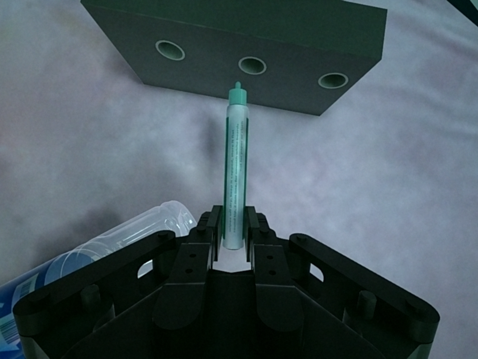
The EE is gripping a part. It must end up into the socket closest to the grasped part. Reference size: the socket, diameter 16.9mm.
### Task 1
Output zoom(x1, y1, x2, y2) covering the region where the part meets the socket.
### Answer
zoom(190, 40, 300, 150)
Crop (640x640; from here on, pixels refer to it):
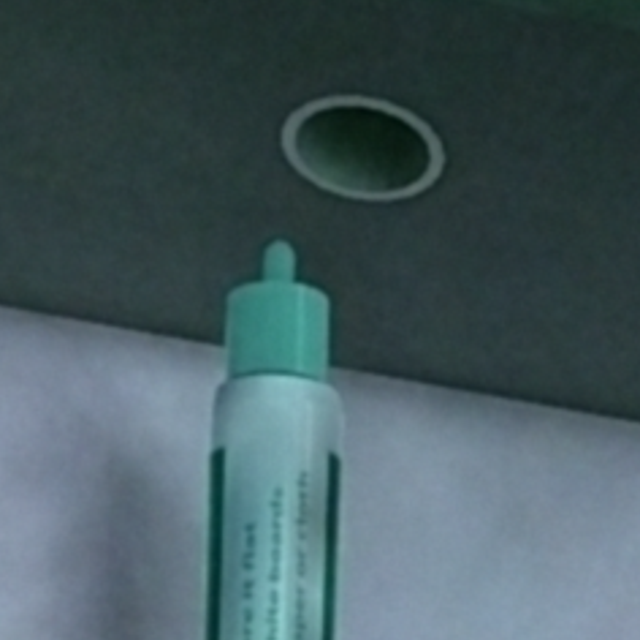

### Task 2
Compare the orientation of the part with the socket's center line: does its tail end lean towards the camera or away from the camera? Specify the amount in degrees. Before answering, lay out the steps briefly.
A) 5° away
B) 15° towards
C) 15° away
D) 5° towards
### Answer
If it were straight, the part would be seen about 61° from end-on
It's seen about 66° from end-on
Its tail end leans 66 - 61 = 5° away from the camera, so its leading end points towards the camera
=> A

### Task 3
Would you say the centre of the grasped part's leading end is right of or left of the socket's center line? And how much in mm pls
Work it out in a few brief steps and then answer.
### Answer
Leading end at [279, 242], socket at [362, 151]
Gap along the axis ≈ 13.3 mm
Pushed straight in, it lands at [298, 140]
Its miss has a component of 65.2 px left
Scale that way ≈ 8.1 px/mm
Offset = 65.2 / 8.1 = 8.0 mm
=> left, 8.0 mm

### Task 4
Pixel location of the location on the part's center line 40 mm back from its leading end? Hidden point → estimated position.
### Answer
[269, 569]

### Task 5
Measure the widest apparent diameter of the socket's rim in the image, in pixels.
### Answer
138 px

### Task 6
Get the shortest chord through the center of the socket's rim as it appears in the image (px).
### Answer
84 px

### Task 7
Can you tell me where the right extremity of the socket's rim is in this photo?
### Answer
[429, 165]

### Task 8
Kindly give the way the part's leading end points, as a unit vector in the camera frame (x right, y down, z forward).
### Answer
[0.03, -1.00, -0.01]

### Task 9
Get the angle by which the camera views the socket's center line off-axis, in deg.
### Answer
57°

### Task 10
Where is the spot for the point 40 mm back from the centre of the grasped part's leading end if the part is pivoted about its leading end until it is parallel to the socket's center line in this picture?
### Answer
[223, 557]
